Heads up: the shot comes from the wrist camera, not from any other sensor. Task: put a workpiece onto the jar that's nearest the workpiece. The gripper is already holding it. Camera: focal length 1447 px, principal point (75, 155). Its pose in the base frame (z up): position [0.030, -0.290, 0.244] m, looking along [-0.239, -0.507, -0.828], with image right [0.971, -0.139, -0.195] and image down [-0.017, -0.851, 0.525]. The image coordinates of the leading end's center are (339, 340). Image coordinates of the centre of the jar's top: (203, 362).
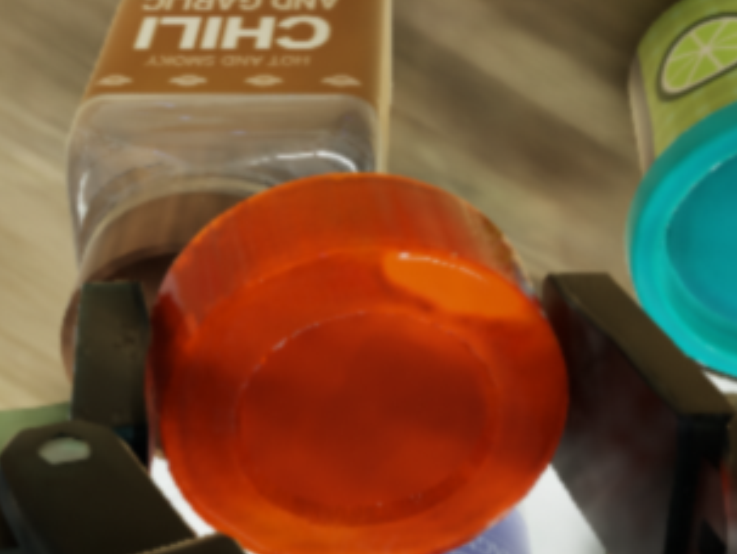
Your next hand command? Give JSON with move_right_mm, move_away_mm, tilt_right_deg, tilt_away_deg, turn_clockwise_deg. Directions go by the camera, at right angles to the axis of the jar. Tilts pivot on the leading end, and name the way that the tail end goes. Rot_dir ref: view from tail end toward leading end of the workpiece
{"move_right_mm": -15.7, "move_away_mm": 13.4, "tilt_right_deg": -12, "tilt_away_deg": 6, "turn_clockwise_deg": 0}
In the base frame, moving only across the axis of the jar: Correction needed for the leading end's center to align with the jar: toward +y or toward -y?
-y
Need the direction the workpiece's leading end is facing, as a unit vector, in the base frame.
[-0.22, -0.06, -0.97]
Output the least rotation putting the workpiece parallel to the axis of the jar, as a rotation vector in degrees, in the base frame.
[4, -13, 0]
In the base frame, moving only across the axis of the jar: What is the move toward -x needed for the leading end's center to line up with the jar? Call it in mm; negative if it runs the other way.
18
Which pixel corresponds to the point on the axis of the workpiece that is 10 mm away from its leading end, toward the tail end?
(355, 393)
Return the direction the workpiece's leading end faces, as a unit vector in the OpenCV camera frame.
[-0.01, -0.45, 0.89]
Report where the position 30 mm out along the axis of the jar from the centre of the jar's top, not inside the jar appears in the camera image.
(169, 539)
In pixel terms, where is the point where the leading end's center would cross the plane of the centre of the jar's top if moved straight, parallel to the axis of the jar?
(342, 295)
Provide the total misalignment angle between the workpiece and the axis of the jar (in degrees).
13
